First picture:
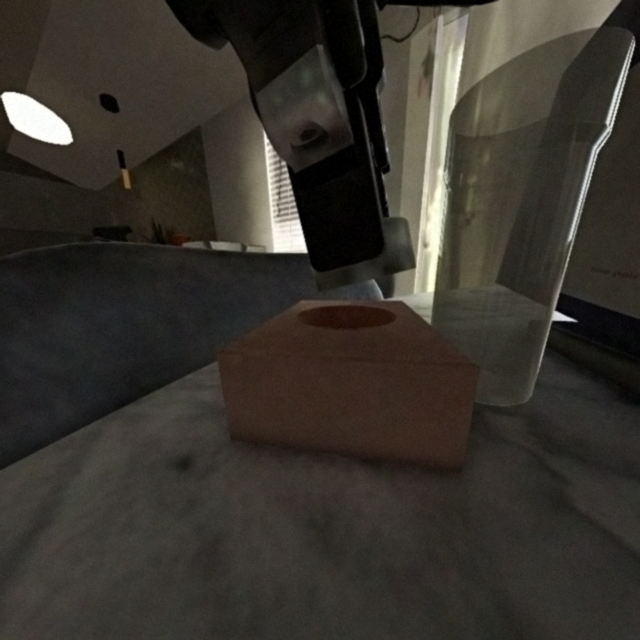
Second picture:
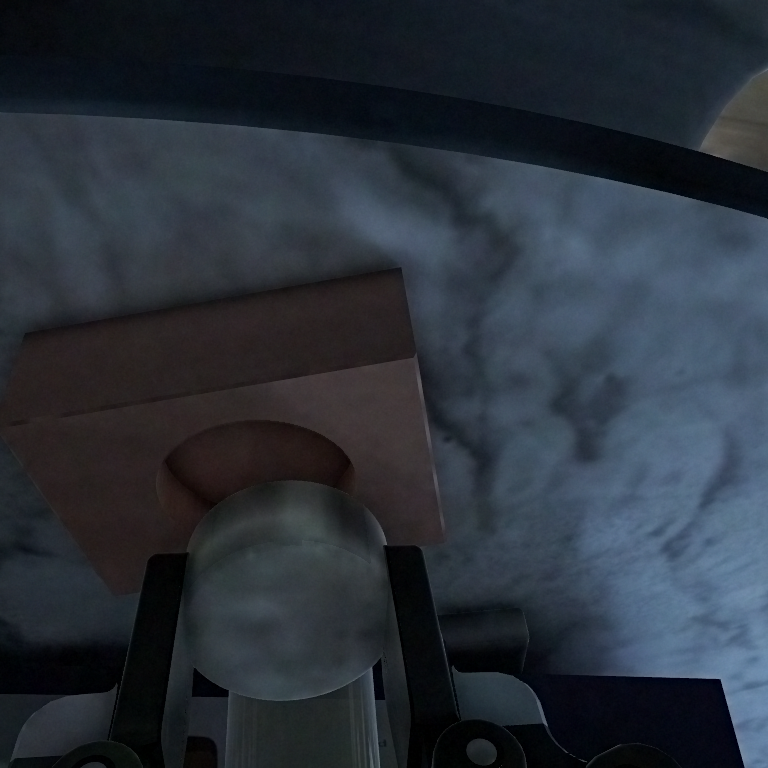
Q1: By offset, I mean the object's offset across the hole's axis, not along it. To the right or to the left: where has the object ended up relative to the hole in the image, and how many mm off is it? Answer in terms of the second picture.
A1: To the right, 5.7 mm

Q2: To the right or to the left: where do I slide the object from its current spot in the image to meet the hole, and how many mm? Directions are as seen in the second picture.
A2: To the left, 5.7 mm

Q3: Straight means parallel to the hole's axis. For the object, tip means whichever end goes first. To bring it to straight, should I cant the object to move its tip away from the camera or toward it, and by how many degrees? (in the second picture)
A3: Tip toward the camera, 13.9°

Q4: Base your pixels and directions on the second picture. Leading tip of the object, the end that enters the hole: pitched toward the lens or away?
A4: Away

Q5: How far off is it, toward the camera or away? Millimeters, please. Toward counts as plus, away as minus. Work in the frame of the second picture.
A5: -5.7 mm
